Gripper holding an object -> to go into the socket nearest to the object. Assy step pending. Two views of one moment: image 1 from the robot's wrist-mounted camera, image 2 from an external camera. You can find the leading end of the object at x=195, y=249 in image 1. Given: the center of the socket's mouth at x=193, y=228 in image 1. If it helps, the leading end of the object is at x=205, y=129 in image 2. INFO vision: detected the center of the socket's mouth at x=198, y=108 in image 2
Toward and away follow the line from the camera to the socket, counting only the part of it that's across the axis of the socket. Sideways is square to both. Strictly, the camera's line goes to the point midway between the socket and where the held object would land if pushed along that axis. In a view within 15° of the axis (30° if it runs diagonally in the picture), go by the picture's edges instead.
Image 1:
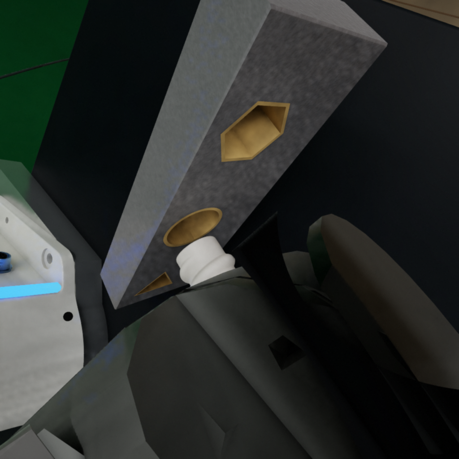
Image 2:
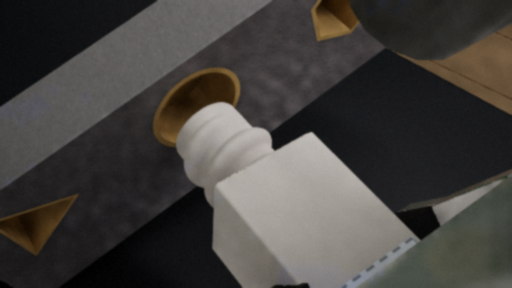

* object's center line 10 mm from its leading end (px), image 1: x=207, y=267
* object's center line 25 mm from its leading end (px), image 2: x=259, y=190
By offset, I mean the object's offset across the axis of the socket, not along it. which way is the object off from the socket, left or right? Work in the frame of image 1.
left
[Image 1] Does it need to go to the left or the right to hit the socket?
right
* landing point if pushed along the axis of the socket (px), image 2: x=188, y=108
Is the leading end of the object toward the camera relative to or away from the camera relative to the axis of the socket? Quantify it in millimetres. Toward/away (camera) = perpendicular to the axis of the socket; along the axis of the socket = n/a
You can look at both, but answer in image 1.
0 mm
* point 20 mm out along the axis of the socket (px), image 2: x=235, y=154
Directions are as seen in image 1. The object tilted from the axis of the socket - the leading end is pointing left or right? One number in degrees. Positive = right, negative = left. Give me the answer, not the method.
-3
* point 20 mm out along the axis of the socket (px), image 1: x=214, y=265
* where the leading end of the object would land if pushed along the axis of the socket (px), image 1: x=186, y=232
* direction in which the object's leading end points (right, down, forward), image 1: [-0.53, -0.78, 0.34]
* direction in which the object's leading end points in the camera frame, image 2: [-0.60, -0.65, 0.47]
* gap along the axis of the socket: 9 mm
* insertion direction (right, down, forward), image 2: [-0.57, -0.65, 0.51]
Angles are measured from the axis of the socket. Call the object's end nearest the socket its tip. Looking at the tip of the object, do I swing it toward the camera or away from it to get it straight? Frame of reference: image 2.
Away
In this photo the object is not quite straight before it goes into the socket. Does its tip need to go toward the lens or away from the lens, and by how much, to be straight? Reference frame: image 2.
Away from the lens, 2°
